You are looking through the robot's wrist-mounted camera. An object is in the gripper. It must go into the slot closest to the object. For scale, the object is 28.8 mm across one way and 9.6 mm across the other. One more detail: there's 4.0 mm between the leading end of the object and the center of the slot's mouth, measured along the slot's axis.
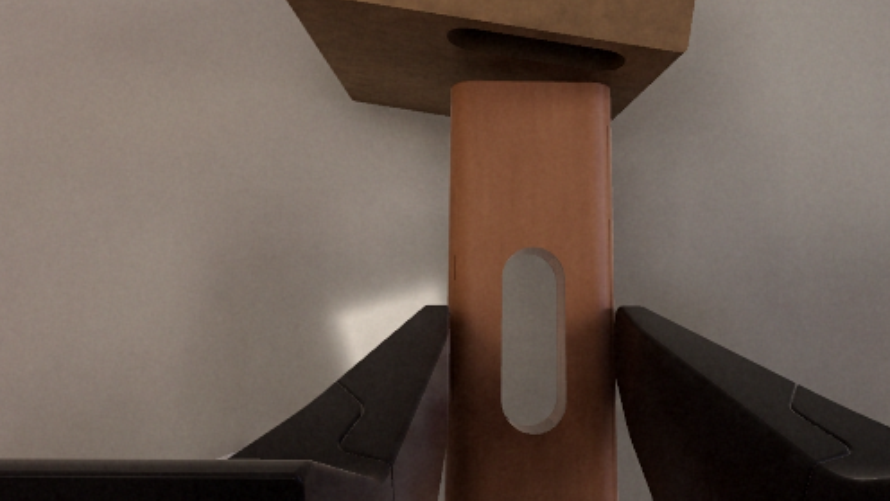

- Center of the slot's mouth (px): (535, 50)
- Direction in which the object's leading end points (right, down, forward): [0.01, -0.99, 0.14]
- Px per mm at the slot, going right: 6.0
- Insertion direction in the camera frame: [0.16, -0.99, 0.03]
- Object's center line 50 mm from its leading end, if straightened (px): (485, 363)
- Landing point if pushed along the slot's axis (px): (533, 70)
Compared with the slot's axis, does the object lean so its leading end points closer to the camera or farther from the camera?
Farther
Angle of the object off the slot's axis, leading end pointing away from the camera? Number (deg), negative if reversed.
6
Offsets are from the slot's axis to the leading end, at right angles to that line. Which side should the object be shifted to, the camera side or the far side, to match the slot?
The camera side, 10.4 mm.
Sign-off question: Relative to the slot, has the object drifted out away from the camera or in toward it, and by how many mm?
Out away from the camera, 10.4 mm
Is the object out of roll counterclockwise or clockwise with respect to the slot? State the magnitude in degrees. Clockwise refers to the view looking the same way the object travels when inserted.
0 degrees
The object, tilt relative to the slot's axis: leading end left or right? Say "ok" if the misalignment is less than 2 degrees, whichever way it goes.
Left
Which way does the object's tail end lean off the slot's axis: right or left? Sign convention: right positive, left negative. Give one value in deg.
9
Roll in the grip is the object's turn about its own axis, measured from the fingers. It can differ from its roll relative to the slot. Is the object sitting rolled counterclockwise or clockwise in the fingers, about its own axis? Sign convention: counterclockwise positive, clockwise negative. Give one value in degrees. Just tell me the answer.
0
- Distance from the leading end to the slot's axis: 10.4 mm
